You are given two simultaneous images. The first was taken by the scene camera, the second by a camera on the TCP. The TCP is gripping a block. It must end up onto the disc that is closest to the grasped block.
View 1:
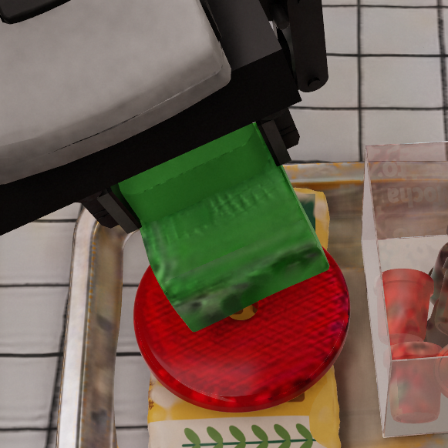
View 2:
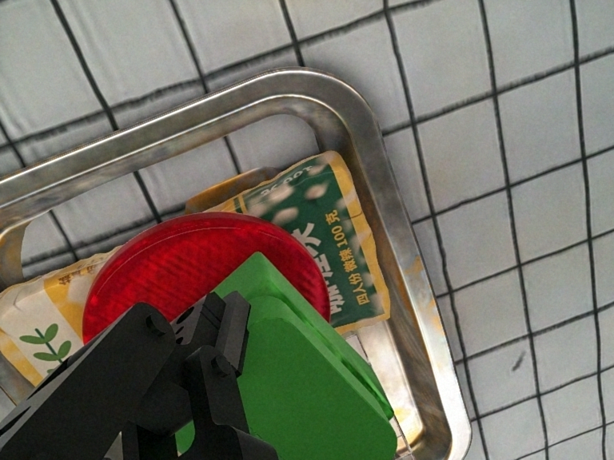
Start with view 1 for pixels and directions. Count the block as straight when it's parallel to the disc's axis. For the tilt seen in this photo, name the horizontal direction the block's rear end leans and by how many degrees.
Left, 14°

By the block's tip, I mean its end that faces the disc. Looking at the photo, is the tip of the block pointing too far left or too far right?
It's pointing too far right.

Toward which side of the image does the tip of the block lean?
Right

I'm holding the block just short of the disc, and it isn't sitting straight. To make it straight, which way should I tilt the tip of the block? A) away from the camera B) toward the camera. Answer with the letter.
A

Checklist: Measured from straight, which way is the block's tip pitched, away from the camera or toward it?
The tip is pitched 5° toward the camera.

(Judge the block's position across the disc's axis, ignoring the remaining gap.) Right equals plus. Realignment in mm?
-3.7 mm

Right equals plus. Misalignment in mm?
3.7 mm

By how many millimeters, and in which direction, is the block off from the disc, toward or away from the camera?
12.8 mm away from the camera
